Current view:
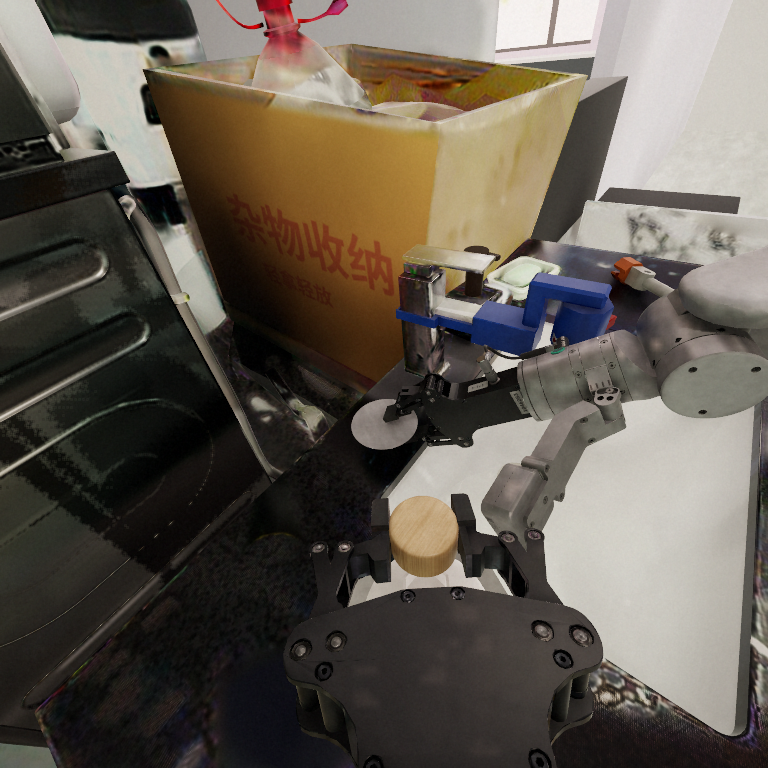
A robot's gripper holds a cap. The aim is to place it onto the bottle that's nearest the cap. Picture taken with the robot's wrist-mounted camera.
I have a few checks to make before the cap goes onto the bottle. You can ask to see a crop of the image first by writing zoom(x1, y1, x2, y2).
zoom(330, 510, 490, 670)
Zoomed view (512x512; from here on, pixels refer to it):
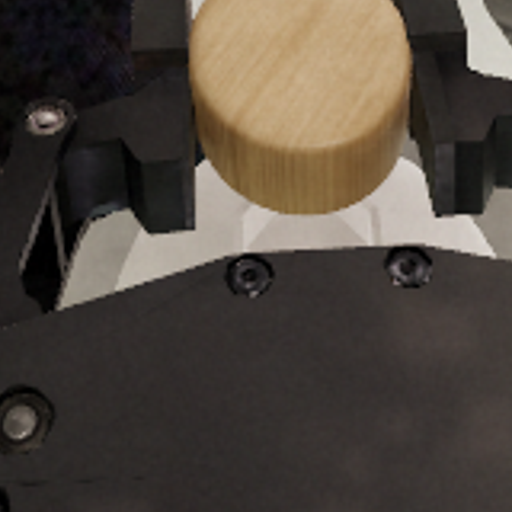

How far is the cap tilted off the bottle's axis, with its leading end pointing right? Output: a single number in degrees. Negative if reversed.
-1

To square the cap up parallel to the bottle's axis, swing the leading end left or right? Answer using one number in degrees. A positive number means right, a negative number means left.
+1

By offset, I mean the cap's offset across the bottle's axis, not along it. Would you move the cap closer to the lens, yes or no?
Yes
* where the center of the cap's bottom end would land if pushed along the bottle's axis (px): (304, 194)
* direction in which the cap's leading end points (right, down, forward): [0.08, 0.80, 0.59]
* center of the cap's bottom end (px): (300, 110)
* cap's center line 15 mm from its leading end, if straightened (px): (297, 60)
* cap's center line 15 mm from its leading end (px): (298, 49)
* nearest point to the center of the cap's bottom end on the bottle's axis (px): (303, 161)
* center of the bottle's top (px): (308, 242)

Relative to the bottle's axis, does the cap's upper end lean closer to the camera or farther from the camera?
farther

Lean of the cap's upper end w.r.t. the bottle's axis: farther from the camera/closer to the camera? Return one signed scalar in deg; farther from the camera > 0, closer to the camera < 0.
+6
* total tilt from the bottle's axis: 6°
